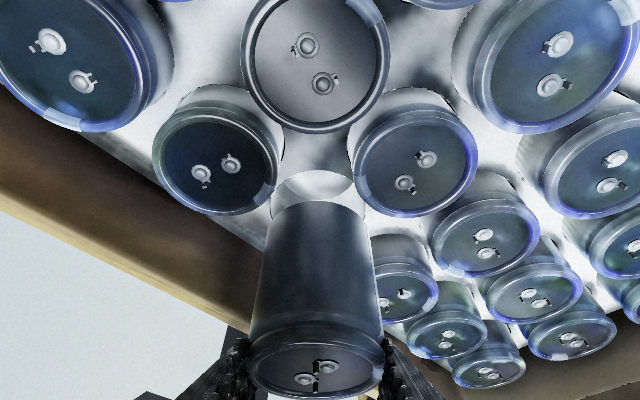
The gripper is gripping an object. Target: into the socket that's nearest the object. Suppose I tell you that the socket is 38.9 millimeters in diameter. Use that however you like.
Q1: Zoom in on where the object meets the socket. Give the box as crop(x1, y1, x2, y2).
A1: crop(130, 40, 490, 400)
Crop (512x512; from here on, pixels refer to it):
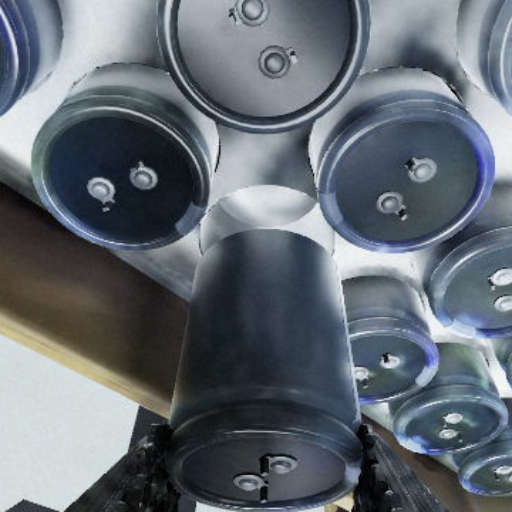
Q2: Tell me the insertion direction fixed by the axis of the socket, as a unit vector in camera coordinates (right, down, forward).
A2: [0.00, -0.60, 0.80]
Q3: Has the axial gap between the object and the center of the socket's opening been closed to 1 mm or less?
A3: No
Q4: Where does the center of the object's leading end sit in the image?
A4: x=267, y=279
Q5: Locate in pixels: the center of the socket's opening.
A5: x=267, y=243
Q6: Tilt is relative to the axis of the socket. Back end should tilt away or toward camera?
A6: toward
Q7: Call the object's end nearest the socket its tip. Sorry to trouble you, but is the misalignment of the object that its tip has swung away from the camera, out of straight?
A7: No
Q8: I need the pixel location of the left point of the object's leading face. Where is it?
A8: x=195, y=278
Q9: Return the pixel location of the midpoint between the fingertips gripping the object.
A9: x=265, y=451
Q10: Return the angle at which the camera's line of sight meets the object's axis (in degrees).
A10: 47
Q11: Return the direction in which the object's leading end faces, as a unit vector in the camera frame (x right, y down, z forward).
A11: [0.01, -0.65, 0.76]
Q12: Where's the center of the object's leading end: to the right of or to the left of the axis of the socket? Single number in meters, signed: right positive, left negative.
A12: 0.0002
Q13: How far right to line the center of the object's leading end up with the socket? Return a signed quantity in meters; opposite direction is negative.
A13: -0.0002
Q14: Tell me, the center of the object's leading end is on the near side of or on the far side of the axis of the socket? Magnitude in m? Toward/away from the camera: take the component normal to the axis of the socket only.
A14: 0.0004 m to the far side
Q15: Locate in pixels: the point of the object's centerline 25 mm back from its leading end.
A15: x=266, y=361
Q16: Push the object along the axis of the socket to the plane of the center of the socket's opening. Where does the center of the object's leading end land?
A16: x=267, y=244
